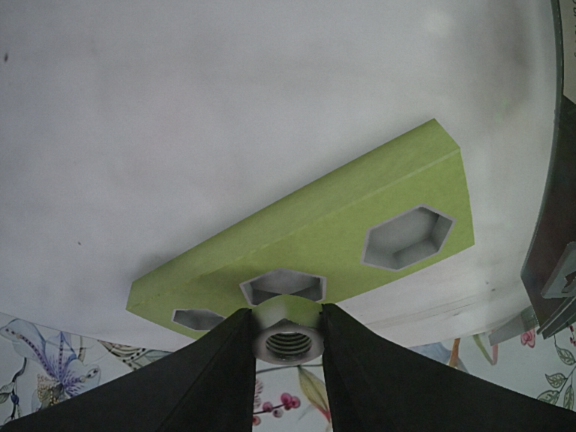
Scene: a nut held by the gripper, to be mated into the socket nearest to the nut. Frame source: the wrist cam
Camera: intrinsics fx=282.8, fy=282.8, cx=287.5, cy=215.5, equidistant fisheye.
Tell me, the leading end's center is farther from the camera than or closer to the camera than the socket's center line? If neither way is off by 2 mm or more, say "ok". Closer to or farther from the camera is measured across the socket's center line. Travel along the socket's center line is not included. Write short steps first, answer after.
Leading end at (287, 318), socket at (284, 292)
Gap along the axis ≈ 11.4 mm
Pushed straight in, it lands at (285, 288)
Its miss has a component of 4.0 px closer to the camera
Scale that way ≈ 1.3 px/mm
Offset = 4.0 / 1.3 = 3.1 mm
Answer: Closer
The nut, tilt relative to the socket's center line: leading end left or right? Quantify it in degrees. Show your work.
Leading end at (287, 318)
10 mm back along its center line: (288, 342)
If it were straight, that would be at (289, 346)
The difference has a component of 0.5 px left
At about 3.2 px/mm, that's 0.5 / 3.2 = 0.2 mm
Its tail end leans asin(0.2 / 10) = 1° that way, so its leading end points right
Answer: 1° right
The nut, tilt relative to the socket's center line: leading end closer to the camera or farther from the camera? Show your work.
Leading end at (287, 318)
10 mm back along its center line: (288, 342)
If it were straight, that would be at (289, 346)
The difference has a component of 2.6 px closer to the camera
At about 0.91 px/mm, that's 2.6 / 0.91 = 2.9 mm
Its tail end leans asin(2.9 / 10) = 17° that way, so its leading end points farther from the camera
Answer: Farther
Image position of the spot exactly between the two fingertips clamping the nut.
(287, 325)
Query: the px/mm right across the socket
2.8
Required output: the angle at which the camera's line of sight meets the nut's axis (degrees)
51
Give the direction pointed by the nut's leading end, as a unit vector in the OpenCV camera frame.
[-0.03, -0.50, 0.87]
